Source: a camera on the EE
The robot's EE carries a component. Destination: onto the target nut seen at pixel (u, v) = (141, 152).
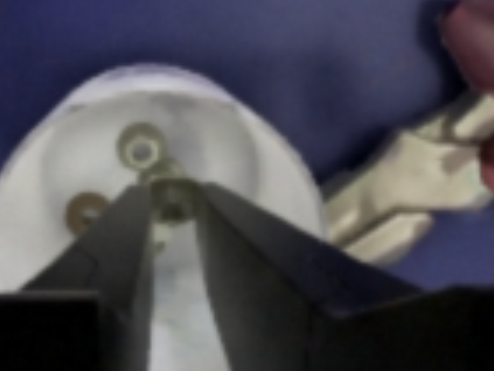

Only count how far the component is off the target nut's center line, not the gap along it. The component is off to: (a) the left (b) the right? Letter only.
b

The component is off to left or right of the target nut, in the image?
Right

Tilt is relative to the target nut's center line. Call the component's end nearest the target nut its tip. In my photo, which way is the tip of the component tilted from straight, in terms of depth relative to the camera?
Toward the camera
